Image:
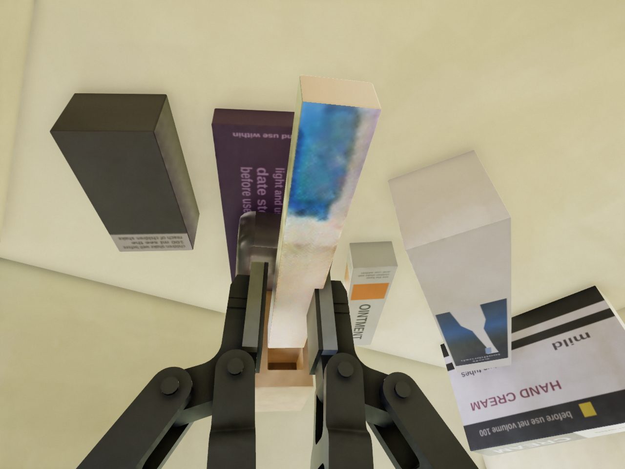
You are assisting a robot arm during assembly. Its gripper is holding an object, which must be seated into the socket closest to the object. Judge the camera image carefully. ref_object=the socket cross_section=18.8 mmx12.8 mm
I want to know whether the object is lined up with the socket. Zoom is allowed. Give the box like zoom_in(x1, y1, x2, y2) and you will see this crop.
zoom_in(220, 250, 350, 380)
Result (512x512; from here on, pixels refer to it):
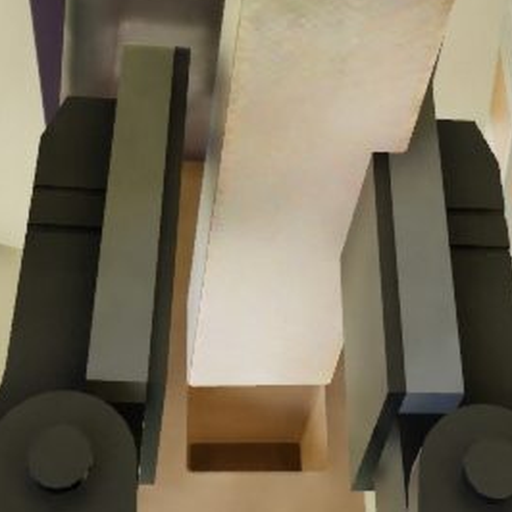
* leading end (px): (258, 341)
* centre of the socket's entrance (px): (257, 423)
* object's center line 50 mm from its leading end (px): (306, 131)
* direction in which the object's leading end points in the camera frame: [-0.15, 0.64, 0.76]
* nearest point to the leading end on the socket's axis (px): (271, 374)
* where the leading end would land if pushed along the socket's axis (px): (245, 392)
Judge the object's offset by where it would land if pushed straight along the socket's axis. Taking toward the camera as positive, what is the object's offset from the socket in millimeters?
-4 mm
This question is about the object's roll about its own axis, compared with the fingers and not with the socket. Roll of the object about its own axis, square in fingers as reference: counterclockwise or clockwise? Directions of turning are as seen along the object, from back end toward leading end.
counterclockwise
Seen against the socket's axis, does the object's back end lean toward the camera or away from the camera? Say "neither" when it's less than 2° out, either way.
neither
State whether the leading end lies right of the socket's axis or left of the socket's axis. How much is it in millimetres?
left, 3 mm
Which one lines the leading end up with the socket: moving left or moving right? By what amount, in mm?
right, 3 mm
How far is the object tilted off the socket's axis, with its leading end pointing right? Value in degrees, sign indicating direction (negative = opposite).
1
